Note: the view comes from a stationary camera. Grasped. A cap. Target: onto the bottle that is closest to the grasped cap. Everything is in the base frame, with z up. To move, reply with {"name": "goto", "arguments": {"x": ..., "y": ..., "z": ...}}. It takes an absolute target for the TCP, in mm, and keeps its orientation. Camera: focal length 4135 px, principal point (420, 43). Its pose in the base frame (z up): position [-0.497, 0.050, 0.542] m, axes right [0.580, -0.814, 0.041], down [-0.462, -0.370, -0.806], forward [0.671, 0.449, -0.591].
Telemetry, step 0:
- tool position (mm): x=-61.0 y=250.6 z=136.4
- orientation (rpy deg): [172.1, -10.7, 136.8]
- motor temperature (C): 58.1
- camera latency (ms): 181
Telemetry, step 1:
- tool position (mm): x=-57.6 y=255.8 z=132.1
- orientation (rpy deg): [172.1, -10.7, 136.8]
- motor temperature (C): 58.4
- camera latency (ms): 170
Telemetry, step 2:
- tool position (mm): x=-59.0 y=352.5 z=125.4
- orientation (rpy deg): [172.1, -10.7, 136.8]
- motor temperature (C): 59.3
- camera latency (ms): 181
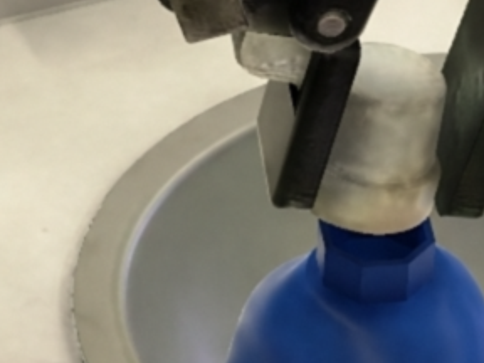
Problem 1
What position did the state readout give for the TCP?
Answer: x=-59.0 y=352.5 z=125.4
